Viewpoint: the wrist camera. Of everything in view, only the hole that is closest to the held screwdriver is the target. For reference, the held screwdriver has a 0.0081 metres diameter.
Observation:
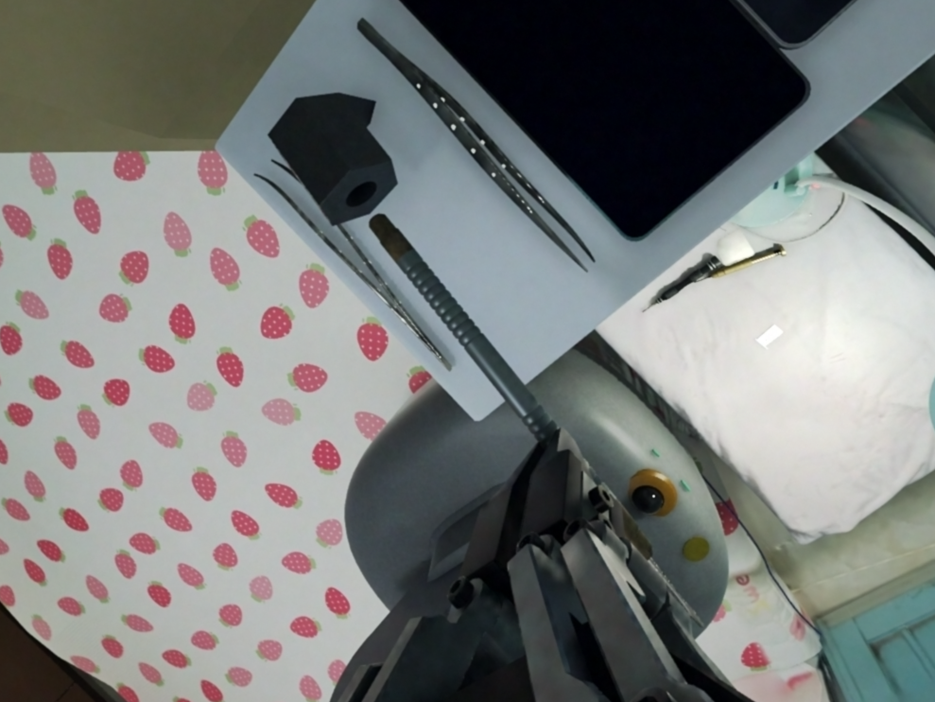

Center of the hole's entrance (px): (361, 194)
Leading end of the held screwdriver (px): (375, 218)
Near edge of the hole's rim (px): (356, 187)
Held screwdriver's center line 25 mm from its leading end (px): (418, 272)
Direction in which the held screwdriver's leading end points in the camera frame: [-0.63, -0.76, 0.16]
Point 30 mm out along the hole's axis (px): (407, 255)
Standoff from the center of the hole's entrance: 13.9 mm
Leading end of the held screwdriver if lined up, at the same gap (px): (382, 222)
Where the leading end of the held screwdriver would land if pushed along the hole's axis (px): (353, 189)
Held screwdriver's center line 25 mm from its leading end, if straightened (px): (416, 272)
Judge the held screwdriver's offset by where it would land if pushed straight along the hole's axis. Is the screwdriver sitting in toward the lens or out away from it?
in
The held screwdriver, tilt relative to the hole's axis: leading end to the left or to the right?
Left
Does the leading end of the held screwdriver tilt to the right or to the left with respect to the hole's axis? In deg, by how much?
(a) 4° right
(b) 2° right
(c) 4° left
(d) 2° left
d
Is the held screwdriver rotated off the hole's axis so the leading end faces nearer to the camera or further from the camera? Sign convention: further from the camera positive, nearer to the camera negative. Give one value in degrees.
-4
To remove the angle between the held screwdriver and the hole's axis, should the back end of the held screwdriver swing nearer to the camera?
Yes
